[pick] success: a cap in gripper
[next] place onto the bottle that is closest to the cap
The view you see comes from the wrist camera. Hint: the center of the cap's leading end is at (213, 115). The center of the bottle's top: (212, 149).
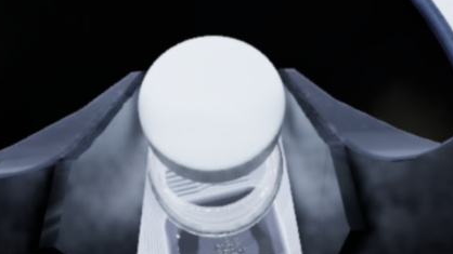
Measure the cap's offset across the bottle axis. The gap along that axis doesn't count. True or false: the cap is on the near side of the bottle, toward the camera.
False
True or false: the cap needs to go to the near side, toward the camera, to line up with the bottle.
True
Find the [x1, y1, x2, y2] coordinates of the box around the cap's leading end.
[144, 55, 282, 183]
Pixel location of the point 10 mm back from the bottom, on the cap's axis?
(212, 101)
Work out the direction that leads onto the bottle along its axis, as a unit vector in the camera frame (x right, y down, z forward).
[0.02, 0.46, 0.89]
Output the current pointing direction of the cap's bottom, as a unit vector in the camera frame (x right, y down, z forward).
[0.01, 0.46, 0.89]
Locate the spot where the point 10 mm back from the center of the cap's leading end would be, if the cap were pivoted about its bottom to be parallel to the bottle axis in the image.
(211, 101)
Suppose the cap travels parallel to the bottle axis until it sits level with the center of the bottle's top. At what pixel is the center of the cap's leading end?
(213, 115)
